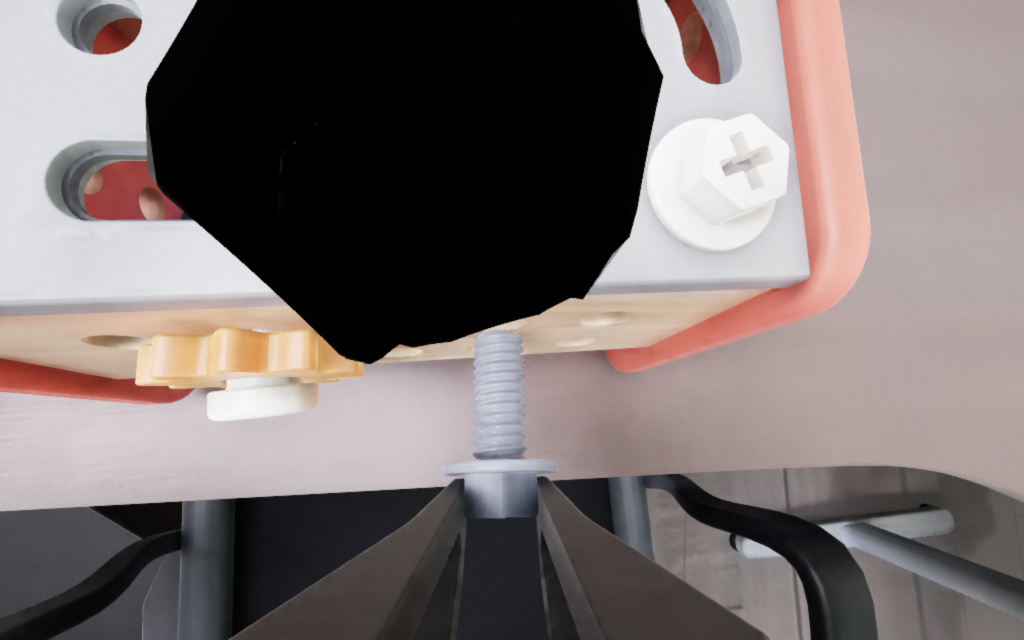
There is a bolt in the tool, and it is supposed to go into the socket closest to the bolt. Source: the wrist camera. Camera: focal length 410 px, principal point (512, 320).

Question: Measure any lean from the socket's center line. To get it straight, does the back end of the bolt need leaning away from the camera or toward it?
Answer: Away from the camera
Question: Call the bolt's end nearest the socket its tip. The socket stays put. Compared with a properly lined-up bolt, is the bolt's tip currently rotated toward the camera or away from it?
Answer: The tip is rotated 7° away from the camera.
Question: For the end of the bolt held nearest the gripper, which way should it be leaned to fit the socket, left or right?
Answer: right
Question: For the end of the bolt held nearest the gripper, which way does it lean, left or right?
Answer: left
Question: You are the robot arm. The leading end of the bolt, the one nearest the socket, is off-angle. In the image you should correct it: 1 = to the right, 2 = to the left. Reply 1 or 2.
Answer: 2
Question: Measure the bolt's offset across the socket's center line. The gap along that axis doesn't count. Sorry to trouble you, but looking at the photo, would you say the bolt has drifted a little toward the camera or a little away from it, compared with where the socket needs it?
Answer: away
